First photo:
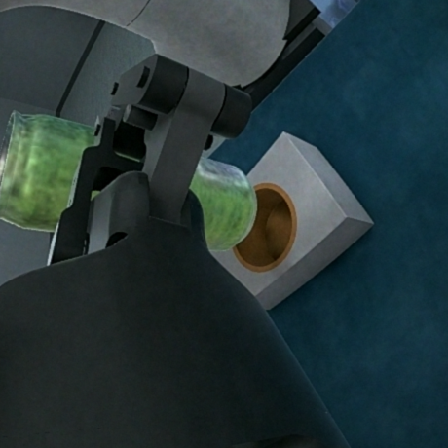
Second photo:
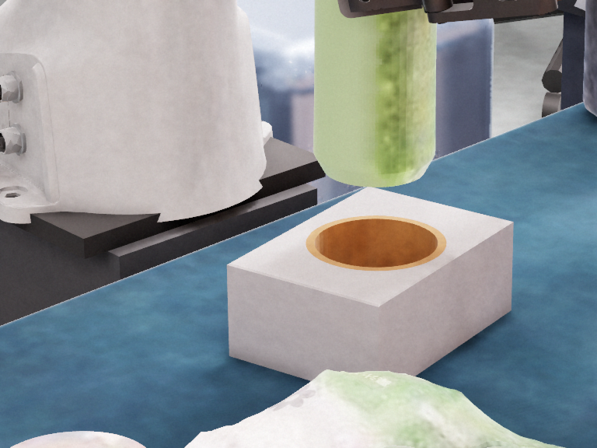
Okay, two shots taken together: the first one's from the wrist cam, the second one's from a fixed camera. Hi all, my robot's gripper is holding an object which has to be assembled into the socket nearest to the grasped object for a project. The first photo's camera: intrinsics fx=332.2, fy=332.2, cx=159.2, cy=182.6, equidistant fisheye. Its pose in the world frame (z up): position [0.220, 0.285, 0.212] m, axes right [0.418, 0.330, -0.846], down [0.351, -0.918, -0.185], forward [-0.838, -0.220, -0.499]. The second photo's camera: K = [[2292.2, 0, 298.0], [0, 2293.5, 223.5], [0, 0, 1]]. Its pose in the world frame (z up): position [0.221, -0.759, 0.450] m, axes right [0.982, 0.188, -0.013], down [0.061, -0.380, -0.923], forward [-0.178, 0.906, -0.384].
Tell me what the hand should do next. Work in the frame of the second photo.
Move the object 1.0 mm right and 8.5 mm to the near side. Then push it straight in.
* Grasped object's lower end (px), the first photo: [230, 209]
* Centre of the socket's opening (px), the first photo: [260, 227]
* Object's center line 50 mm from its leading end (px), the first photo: [170, 198]
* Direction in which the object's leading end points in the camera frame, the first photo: [0.84, 0.18, 0.51]
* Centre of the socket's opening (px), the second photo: [376, 242]
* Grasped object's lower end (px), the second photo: [374, 169]
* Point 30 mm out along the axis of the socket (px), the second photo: [376, 183]
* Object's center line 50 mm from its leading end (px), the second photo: [375, 68]
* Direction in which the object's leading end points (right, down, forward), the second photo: [0.00, 0.92, 0.38]
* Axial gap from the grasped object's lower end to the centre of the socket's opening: 33.7 mm
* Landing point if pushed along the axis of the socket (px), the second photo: [374, 235]
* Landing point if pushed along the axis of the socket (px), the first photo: [263, 215]

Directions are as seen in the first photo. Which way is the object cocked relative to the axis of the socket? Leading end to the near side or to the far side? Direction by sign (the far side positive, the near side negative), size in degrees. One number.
1

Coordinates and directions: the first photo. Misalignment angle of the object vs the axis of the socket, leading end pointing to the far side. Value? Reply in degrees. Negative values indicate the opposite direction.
1
